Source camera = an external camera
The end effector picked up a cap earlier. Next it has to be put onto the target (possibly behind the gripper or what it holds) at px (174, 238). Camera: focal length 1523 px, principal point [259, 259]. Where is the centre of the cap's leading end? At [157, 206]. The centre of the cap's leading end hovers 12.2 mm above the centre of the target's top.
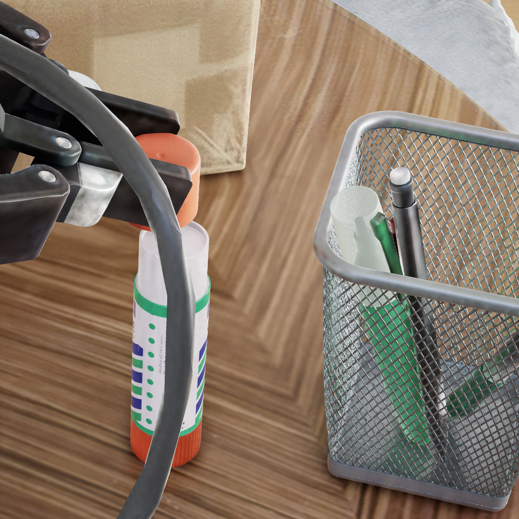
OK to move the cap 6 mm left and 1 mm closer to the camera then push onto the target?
Not yet. That move goes the wrong way. Tilt the cap's back end 3.4 deg farther from the camera, pivoting on its leading end. Move the cap 6 mm right and 1 mm closer to the camera. Then slide it straight on.
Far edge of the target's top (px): [174, 216]
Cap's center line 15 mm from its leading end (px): [159, 171]
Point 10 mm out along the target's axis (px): [175, 214]
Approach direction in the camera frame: [-0.07, 0.77, 0.63]
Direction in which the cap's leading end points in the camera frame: [-0.08, 0.73, 0.67]
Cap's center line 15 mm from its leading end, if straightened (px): [159, 169]
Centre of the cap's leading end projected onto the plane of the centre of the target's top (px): [156, 235]
